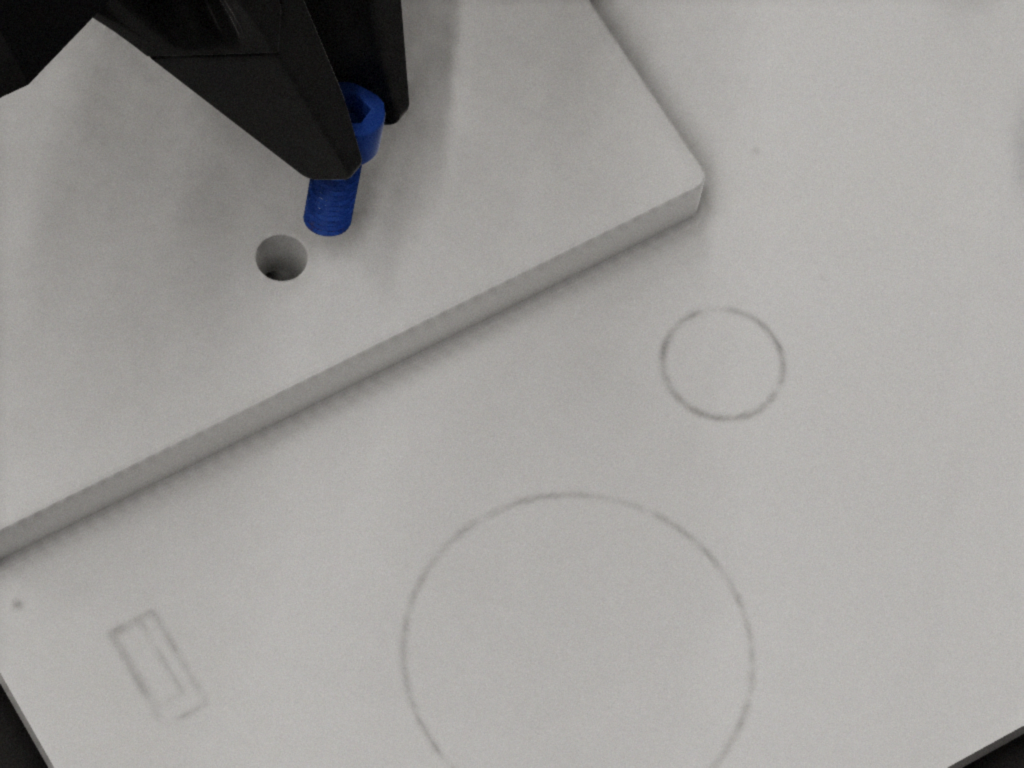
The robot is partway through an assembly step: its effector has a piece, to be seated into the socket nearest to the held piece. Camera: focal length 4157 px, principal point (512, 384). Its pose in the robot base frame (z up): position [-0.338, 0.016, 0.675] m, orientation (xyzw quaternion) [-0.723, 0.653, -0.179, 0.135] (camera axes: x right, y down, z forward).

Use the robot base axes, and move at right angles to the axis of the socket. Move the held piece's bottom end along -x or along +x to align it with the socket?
-x

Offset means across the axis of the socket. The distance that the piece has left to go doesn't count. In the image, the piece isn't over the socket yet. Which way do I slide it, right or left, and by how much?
Left, 7 mm

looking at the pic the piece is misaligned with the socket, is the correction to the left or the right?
to the left

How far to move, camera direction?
3 mm toward the camera.

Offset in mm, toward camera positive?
-3 mm

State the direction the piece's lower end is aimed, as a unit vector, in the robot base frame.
[-0.26, 0.06, -0.96]

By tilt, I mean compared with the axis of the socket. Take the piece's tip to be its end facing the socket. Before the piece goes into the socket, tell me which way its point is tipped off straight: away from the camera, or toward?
Toward

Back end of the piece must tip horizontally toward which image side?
Left

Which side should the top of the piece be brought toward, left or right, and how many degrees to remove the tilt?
Left, 4°

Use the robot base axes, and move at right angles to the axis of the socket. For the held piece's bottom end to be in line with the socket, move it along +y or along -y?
+y

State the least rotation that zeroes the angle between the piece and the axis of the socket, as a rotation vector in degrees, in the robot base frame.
[-3, -15, 0]

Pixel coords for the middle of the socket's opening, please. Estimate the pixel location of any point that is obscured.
(281, 257)

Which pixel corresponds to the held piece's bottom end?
(327, 220)

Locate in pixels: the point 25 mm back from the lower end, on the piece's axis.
(345, 122)

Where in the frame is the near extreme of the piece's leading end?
(326, 238)

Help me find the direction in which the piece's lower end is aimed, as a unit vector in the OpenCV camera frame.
[-0.16, 0.64, 0.75]

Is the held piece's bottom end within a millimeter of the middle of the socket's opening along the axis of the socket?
No

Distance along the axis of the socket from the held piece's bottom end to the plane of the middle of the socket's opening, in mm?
10 mm

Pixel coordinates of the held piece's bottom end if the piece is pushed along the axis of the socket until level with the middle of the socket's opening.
(324, 246)

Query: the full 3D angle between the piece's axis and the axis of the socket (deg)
15°
